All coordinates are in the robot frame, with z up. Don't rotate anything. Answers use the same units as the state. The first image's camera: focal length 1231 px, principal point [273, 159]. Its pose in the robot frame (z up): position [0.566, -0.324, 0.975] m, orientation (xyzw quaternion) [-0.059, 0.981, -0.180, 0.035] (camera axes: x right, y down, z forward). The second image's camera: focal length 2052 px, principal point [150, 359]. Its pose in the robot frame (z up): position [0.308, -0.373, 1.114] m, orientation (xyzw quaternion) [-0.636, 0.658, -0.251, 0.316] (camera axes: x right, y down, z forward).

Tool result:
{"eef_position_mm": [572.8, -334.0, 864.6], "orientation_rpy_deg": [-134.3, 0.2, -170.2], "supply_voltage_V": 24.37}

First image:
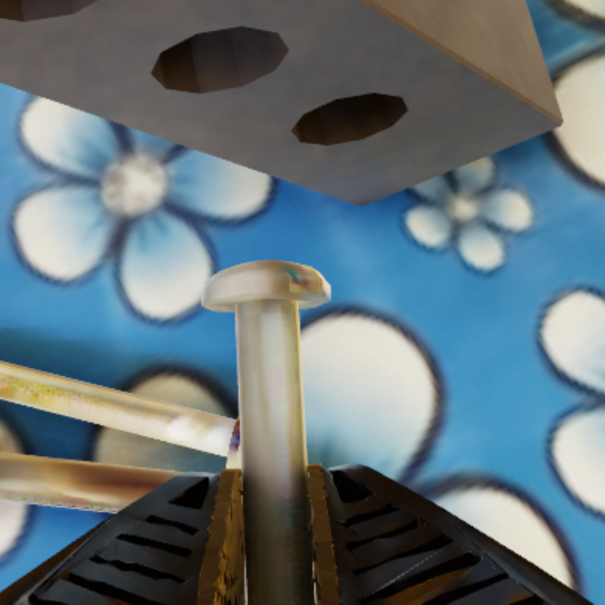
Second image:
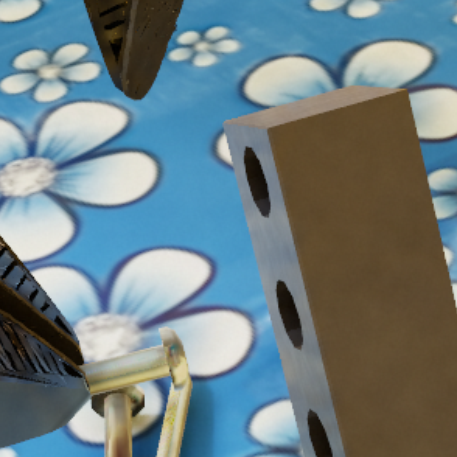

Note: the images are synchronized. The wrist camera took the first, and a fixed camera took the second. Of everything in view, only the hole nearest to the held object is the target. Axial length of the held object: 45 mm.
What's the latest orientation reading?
[-134.3, 0.2, -170.2]

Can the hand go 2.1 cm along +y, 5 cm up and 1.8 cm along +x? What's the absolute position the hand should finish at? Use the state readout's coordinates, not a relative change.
[590.8, -313.0, 914.6]

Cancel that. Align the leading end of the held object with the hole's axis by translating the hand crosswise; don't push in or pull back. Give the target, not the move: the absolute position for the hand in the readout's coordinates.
[572.9, -334.0, 866.6]
